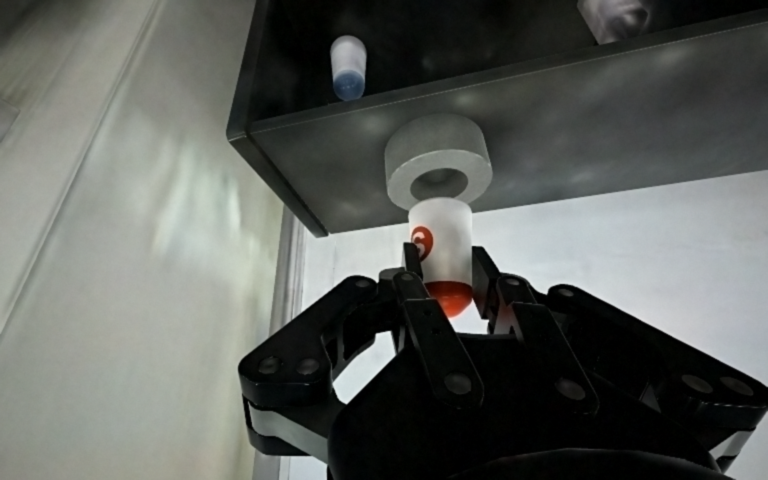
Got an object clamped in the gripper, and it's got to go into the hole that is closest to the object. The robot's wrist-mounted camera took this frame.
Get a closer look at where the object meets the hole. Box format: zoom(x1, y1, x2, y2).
zoom(240, 60, 520, 340)
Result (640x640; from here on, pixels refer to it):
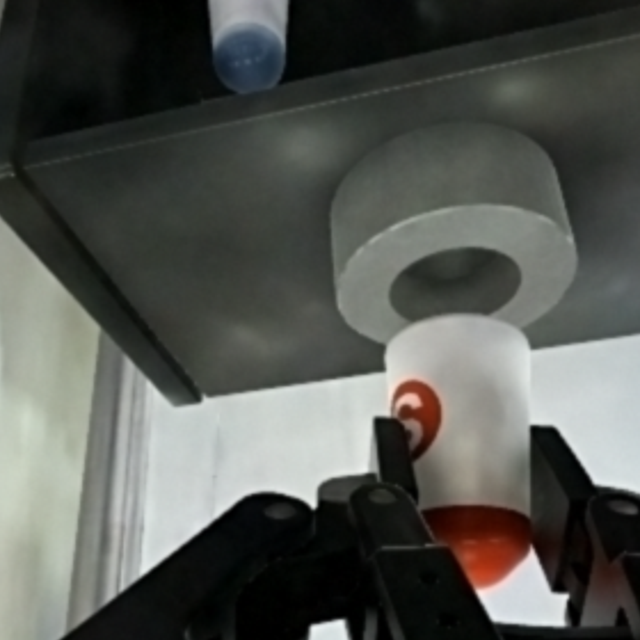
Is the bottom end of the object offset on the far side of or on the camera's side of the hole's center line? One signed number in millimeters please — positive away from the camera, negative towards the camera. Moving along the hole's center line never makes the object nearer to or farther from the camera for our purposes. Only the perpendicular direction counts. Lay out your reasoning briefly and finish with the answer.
Leading end at (455, 348), hole at (454, 289)
Gap along the axis ≈ 23.7 mm
Pushed straight in, it lands at (443, 272)
Its miss has a component of 18.6 px towards the camera
Scale that way ≈ 2.14 px/mm
Offset = 18.6 / 2.14 = 8.7 mm
=> -8.7
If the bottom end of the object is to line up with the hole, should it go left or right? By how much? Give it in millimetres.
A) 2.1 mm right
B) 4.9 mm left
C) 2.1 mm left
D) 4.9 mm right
A
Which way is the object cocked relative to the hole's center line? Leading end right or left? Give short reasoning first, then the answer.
Leading end at (455, 348)
50 mm back along its center line: (465, 543)
If it were straight, that would be at (485, 542)
The difference has a component of 20.4 px left
At about 4.57 px/mm, that's 20.4 / 4.57 = 4.5 mm
Its back end leans asin(4.5 / 50) = 5° that way, so its leading end points right
=> right
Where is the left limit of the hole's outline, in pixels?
(389, 301)
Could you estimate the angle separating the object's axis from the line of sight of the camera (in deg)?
60°
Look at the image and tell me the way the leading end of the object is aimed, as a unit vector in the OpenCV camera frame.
[0.03, -0.90, 0.43]
